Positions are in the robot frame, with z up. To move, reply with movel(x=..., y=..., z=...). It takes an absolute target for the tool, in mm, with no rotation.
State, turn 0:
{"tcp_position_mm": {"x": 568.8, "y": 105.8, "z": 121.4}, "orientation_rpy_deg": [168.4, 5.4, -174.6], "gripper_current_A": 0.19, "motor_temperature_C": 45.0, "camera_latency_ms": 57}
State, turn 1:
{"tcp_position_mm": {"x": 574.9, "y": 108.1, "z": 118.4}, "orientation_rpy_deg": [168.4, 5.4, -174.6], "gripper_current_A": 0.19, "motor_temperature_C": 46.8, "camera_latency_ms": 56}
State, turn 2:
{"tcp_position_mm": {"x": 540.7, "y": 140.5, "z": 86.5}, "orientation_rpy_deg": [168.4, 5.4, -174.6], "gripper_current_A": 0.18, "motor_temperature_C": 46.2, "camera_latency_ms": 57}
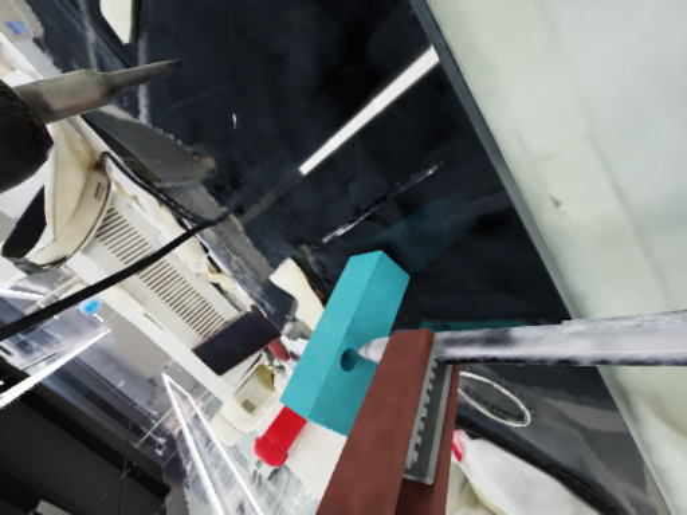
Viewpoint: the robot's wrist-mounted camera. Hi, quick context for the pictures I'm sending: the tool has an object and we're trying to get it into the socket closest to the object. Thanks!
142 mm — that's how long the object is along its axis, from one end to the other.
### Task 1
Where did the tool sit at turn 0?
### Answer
{"x": 568.8, "y": 105.8, "z": 121.4}
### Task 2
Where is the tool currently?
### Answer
{"x": 540.7, "y": 140.5, "z": 86.5}
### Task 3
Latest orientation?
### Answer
[168.4, 5.4, -174.6]
